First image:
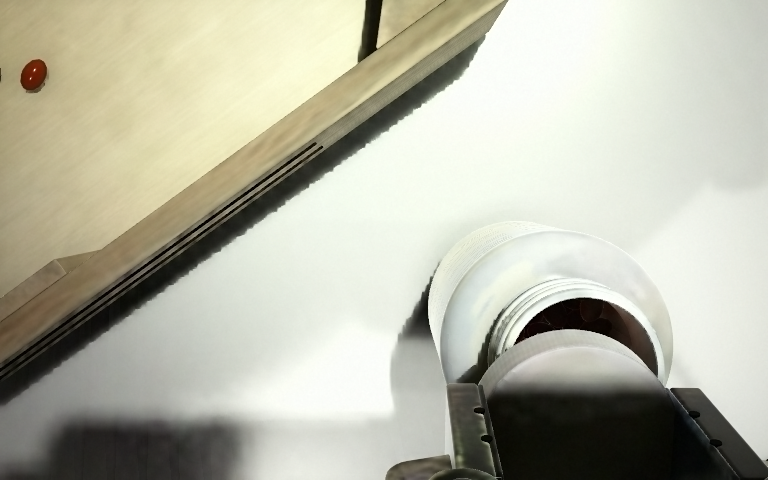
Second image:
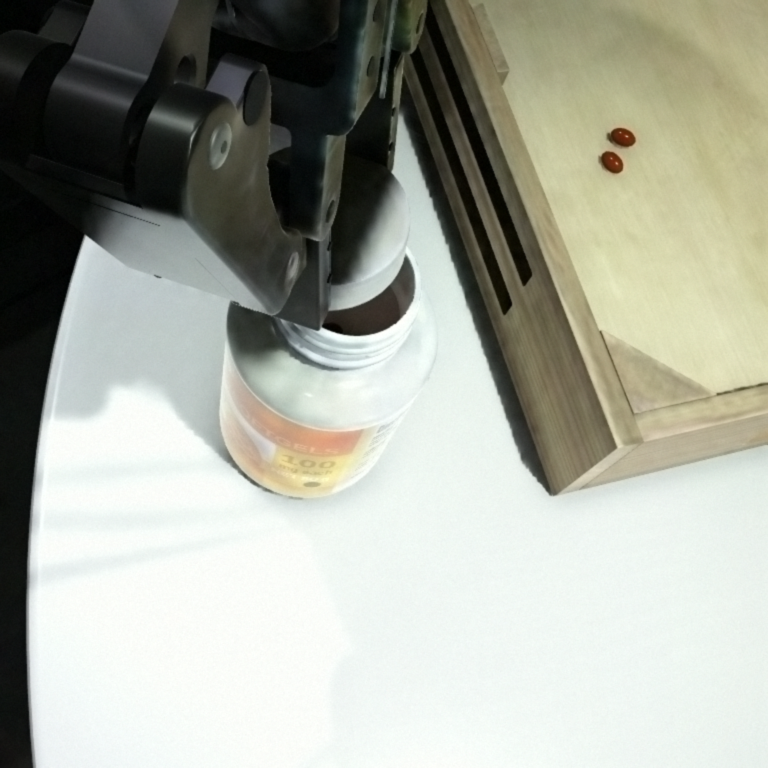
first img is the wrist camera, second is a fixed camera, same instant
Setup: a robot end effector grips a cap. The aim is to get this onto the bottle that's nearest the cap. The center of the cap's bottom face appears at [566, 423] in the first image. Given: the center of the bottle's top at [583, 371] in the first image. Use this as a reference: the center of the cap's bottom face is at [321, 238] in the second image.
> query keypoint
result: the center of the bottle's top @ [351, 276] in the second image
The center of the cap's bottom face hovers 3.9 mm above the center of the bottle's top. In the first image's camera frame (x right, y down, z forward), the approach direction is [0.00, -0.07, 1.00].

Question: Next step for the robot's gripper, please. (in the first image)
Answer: Tilt the cap's back end 5° toward the top of the picture, pivoting on its leading end. Move the cap 4.2 mm to the right and 9.9 mm toward the top of the picture. Then slide it straight on.
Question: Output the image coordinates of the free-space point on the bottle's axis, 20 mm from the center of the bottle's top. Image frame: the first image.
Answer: [609, 396]
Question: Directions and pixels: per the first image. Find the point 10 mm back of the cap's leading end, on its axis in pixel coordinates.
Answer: [577, 443]
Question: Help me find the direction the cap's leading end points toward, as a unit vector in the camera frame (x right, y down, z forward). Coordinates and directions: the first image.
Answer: [0.01, -0.16, 0.99]
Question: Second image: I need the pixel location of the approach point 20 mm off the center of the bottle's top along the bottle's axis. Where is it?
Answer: [366, 231]
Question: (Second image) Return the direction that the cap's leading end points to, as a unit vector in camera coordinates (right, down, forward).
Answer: [-0.11, 0.44, 0.89]
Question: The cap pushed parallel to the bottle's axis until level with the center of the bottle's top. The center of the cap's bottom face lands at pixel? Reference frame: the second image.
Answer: [319, 246]
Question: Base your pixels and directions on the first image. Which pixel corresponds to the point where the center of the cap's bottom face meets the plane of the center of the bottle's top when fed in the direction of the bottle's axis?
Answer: [562, 418]
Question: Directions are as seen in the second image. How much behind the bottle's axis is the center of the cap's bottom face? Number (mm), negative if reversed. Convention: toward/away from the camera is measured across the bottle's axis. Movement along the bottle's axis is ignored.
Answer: 5.4
